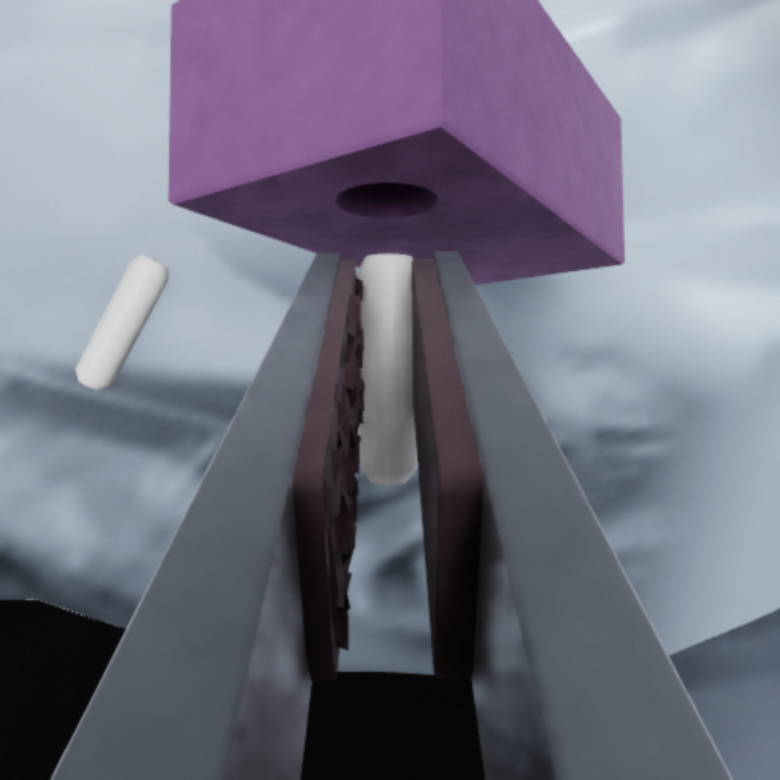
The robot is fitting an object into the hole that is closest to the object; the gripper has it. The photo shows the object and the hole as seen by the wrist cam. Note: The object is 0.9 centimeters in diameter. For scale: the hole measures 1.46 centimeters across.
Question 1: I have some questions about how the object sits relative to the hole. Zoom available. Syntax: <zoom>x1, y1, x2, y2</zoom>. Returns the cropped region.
<zoom>160, 100, 570, 510</zoom>
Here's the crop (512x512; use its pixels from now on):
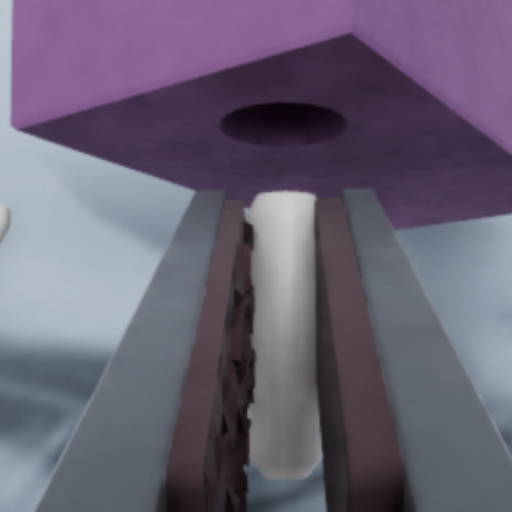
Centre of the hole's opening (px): (283, 126)
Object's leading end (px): (285, 191)
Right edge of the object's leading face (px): (319, 191)
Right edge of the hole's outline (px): (348, 125)
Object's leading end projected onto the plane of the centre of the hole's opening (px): (285, 126)
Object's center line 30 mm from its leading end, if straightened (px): (287, 455)

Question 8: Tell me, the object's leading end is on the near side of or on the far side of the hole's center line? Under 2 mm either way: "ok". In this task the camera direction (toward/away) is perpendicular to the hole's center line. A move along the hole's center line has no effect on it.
ok

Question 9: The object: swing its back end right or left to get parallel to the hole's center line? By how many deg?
0°

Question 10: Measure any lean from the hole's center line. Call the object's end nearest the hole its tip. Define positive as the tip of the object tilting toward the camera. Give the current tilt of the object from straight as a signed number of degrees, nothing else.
7
